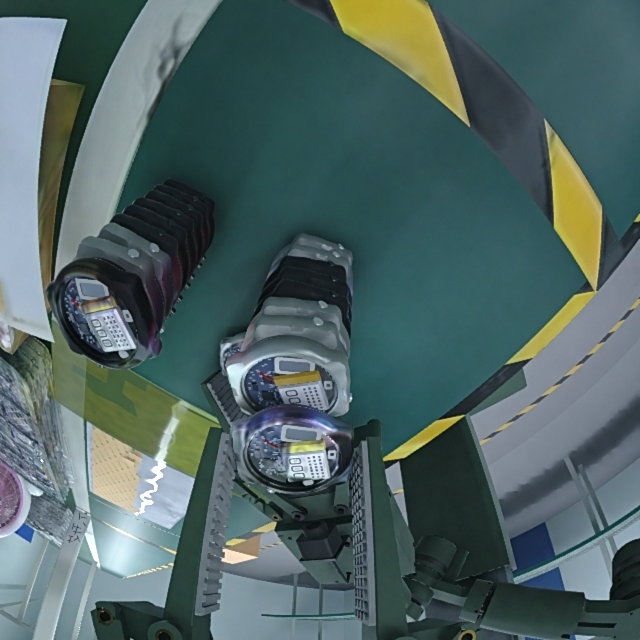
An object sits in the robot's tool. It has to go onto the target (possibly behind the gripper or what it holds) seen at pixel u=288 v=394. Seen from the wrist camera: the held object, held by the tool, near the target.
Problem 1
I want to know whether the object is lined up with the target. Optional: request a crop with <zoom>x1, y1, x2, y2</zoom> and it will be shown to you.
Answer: <zoom>150, 330, 360, 540</zoom>
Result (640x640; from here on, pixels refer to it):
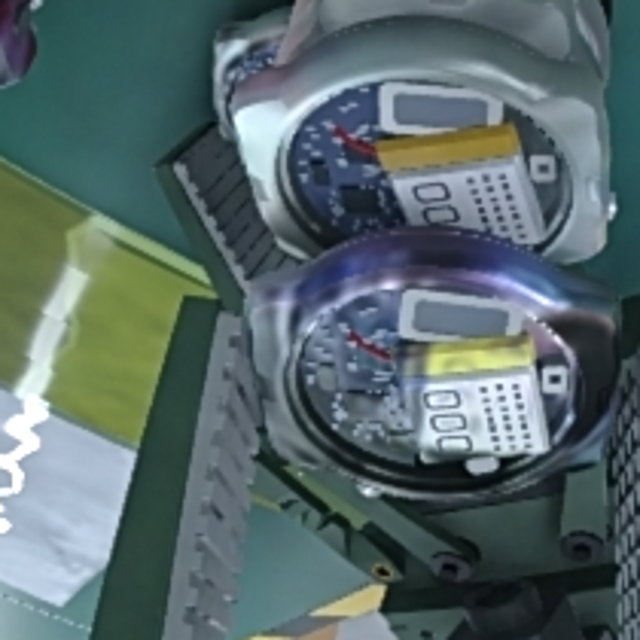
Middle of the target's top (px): (423, 195)
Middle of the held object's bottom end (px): (437, 350)
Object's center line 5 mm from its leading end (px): (435, 376)
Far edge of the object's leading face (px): (425, 453)
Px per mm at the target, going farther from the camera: 5.4
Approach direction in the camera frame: [0.02, -0.55, 0.83]
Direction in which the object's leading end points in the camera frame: [-0.02, -0.34, 0.94]
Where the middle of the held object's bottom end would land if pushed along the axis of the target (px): (442, 290)
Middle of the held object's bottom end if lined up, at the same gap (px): (415, 258)
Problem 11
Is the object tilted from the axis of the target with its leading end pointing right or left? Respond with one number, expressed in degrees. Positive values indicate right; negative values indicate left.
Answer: -0.5
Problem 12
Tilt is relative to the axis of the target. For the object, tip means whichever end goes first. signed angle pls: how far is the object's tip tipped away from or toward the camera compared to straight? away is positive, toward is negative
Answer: +13.8°
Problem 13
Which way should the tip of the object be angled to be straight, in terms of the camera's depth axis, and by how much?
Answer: Toward the camera, 13.8°
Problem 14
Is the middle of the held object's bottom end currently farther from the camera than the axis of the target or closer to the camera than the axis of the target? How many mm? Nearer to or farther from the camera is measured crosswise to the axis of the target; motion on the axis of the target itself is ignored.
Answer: 19.3 mm farther
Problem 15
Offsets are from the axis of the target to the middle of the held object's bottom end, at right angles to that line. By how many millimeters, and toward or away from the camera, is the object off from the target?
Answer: 19.3 mm away from the camera.
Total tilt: 13.8°
